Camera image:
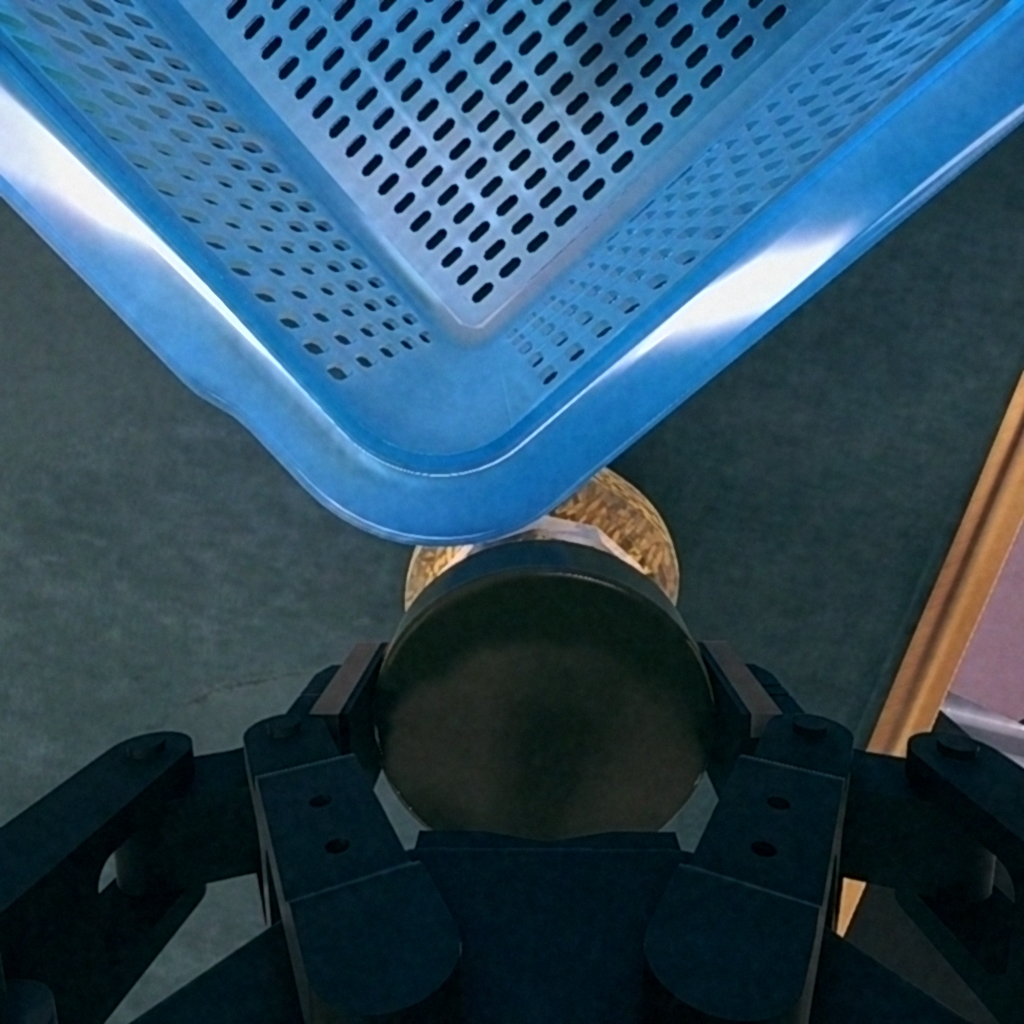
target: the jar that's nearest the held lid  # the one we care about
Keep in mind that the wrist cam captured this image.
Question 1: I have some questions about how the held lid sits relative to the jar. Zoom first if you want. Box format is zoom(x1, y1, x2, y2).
zoom(320, 510, 780, 970)
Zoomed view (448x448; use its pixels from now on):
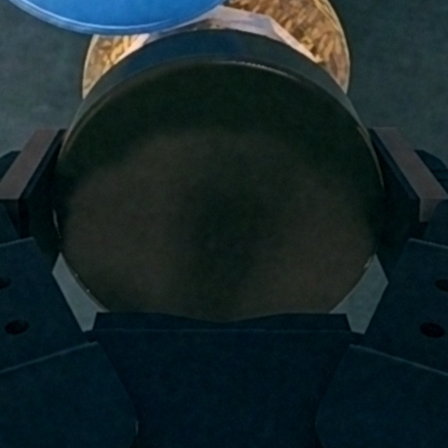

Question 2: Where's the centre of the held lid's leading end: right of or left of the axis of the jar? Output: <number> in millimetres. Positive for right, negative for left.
-0.3

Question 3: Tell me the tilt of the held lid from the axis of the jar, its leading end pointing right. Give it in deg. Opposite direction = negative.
0

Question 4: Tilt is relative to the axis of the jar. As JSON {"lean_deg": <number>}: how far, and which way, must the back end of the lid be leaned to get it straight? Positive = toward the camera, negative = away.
{"lean_deg": 3}

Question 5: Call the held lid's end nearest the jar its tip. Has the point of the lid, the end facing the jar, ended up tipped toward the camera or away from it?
Toward the camera

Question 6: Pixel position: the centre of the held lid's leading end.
(215, 168)

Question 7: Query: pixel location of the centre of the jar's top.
(216, 135)

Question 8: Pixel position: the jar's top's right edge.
(337, 133)

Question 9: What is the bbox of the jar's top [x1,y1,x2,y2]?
[97, 20, 336, 242]

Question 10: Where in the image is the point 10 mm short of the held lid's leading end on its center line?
(216, 193)

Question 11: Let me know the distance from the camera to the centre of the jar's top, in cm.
16.6 cm

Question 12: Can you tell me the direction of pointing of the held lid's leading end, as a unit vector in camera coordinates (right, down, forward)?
[0.03, -0.28, 0.96]

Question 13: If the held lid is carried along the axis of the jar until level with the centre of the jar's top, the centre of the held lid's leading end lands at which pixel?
(214, 137)

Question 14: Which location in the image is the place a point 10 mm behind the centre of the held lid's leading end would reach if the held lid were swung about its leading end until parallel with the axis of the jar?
(216, 191)
